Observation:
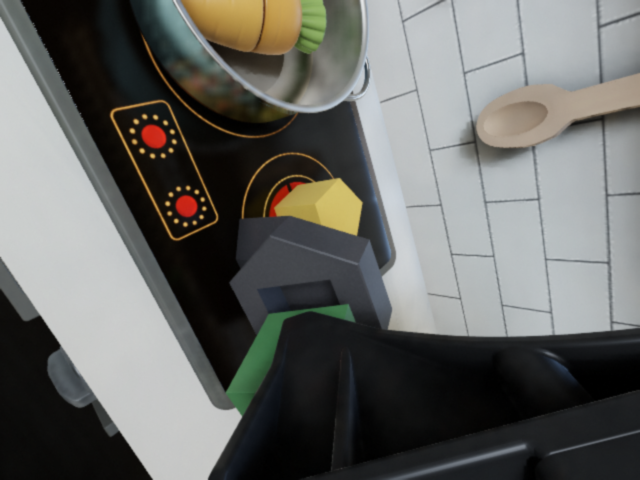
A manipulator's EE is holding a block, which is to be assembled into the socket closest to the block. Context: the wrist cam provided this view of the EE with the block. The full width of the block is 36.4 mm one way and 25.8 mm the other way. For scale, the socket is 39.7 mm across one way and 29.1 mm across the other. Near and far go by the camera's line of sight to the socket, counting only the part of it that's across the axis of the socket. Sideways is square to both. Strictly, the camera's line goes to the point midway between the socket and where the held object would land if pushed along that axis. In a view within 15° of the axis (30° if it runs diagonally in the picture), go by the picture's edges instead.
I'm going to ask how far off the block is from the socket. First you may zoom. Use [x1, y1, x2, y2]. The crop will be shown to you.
[150, 160, 450, 460]
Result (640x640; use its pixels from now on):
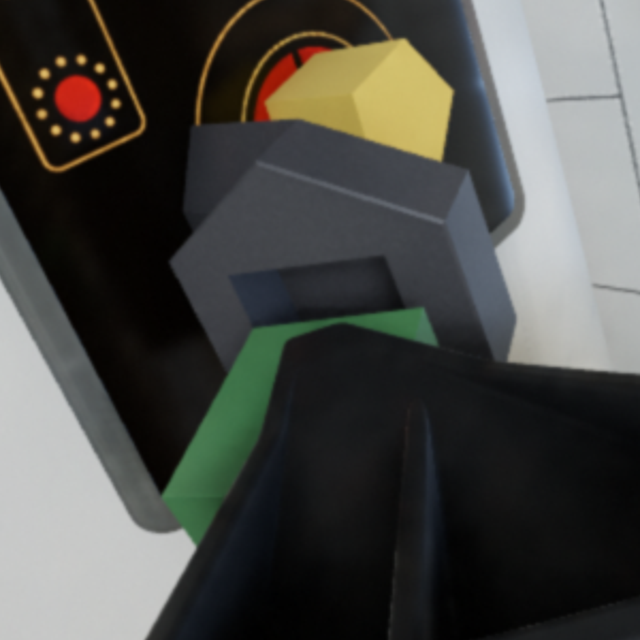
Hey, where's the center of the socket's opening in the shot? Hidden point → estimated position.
(325, 320)
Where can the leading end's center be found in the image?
(357, 367)
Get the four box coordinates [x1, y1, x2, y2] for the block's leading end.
[253, 307, 464, 418]
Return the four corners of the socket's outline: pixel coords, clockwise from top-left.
(227, 275), (384, 255), (428, 367), (276, 375)
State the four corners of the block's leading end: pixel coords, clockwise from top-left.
(253, 327), (423, 307), (464, 408), (302, 418)
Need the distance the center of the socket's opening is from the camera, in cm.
16.1 cm
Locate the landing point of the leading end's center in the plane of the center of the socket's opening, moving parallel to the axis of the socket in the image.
(379, 323)
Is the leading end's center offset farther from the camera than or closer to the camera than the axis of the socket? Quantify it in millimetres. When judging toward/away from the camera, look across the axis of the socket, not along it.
7.2 mm closer
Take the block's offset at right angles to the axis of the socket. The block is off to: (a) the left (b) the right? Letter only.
b
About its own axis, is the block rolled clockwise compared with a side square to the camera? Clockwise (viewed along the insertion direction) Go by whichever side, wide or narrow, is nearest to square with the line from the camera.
no
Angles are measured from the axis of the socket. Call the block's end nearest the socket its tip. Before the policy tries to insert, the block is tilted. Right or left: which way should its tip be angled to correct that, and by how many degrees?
Right, 5 degrees
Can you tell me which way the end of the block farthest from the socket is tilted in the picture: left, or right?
Right
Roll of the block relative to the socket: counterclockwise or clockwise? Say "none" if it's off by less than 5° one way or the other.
none
